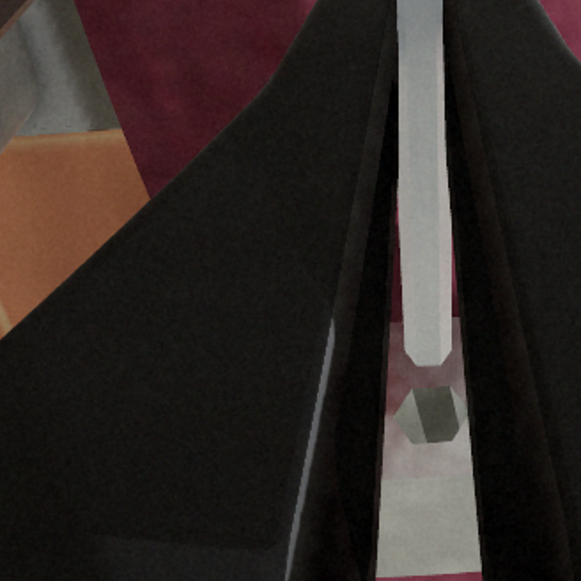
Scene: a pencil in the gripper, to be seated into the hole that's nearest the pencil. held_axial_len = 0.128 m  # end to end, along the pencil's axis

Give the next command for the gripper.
Swing the pencil's tail end 7 degrees left, pivoting on its leading end. Shift the pencil 2 mm left and 7 mm towards the camera. Then push it straight in.
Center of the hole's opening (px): [431, 414]
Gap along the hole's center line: 6 mm
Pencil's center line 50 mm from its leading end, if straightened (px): [367, 87]
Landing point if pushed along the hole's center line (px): [434, 375]
